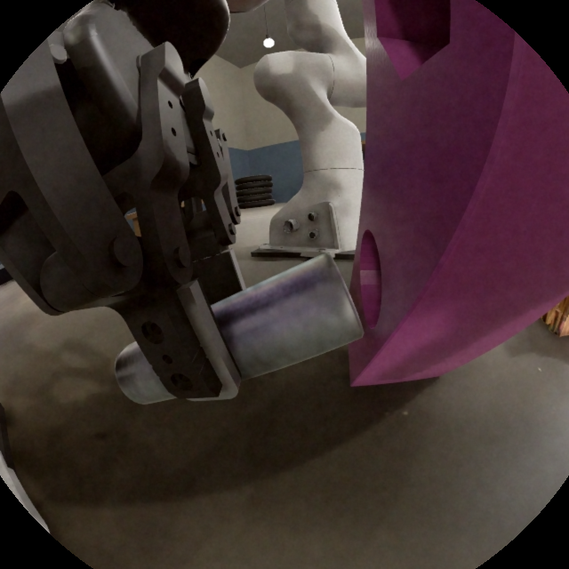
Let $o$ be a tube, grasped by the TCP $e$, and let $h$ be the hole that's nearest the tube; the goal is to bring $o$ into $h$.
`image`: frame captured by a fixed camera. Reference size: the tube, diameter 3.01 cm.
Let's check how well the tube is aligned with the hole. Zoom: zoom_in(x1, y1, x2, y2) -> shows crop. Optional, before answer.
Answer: zoom_in(180, 160, 480, 460)
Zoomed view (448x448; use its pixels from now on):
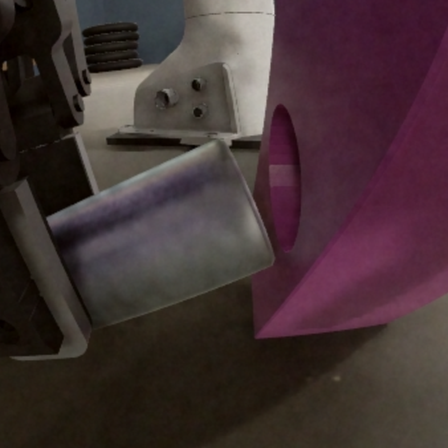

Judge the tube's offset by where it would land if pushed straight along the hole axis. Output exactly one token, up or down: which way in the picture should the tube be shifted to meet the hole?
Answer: up

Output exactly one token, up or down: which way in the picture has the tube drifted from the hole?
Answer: down

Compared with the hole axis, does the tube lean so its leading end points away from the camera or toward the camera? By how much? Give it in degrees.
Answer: 3.5 degrees toward

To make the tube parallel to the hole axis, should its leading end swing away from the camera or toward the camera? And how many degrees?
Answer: 3.5 degrees away

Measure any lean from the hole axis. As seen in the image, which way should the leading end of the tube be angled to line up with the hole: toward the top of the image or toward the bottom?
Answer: bottom

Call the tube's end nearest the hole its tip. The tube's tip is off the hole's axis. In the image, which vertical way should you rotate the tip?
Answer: Down

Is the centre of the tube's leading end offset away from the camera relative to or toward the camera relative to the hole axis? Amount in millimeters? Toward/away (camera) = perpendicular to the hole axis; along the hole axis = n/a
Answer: 0.4 mm toward

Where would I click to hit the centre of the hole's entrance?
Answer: (282, 178)

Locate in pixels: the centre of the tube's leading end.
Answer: (250, 199)

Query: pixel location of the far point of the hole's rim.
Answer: (269, 180)

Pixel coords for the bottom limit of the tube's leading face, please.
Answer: (275, 262)

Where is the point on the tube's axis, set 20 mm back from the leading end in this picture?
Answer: (167, 234)

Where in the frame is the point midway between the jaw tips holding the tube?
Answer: (59, 277)

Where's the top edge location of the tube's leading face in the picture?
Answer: (222, 136)

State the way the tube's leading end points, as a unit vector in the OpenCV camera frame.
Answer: [0.90, -0.40, -0.18]

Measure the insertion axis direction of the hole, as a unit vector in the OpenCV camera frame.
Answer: [0.99, -0.05, -0.15]

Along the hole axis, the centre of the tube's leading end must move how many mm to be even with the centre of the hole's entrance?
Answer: 7.6 mm

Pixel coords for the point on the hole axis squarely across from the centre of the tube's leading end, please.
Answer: (248, 179)

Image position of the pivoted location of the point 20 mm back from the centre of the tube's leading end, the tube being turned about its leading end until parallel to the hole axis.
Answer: (159, 203)

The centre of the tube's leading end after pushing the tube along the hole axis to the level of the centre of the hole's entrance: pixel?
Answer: (283, 198)
